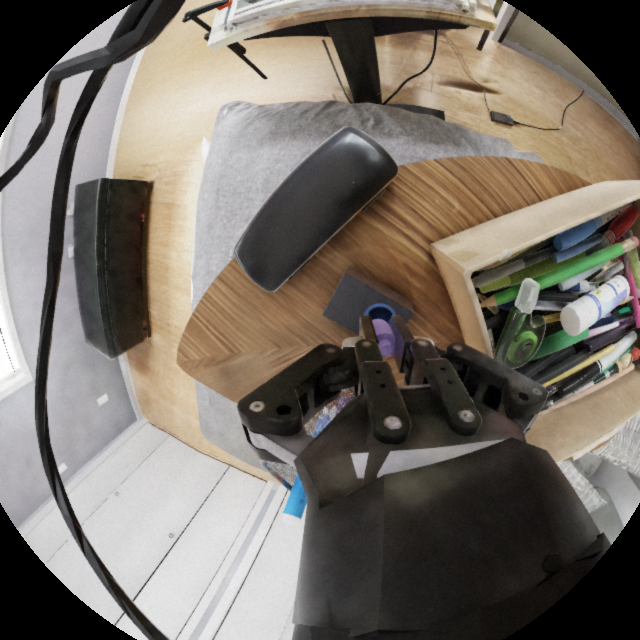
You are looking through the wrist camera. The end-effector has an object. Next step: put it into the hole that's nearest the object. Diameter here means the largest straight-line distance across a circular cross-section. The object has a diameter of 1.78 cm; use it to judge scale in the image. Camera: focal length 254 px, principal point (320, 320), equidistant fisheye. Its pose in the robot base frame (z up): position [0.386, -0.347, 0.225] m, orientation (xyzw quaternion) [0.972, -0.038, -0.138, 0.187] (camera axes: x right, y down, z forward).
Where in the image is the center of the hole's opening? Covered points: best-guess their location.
(379, 319)
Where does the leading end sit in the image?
(377, 329)
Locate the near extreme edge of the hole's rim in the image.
(381, 306)
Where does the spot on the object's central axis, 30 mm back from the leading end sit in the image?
(384, 348)
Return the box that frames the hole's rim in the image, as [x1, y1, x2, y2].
[366, 306, 393, 331]
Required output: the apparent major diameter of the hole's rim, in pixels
27 px
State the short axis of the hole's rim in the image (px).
25 px
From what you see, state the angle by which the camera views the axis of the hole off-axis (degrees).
22 deg
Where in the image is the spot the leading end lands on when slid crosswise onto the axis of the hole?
(378, 333)
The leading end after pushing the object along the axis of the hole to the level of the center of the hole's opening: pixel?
(379, 315)
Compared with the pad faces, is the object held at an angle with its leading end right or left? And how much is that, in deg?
0 deg
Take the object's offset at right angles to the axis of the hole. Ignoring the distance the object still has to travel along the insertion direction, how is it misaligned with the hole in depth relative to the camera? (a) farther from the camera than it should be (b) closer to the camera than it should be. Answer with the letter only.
b
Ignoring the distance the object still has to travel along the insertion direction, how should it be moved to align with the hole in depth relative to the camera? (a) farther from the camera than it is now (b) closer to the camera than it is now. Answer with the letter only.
a
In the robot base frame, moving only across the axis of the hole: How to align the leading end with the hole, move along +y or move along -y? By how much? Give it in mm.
-y, 3 mm
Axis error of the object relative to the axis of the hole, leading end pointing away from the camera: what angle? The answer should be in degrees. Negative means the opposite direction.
2
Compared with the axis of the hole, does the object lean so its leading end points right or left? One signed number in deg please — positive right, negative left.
-12
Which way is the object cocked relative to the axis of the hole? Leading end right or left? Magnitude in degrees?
Left, 12 deg
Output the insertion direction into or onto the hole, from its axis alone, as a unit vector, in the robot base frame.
[0.00, 0.00, -1.00]
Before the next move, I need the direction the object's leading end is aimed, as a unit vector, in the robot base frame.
[-0.20, 0.00, -0.98]
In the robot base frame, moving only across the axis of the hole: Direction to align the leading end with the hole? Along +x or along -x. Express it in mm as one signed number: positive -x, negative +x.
-1
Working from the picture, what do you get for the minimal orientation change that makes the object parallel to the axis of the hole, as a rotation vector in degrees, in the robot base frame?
[0, -12, 0]
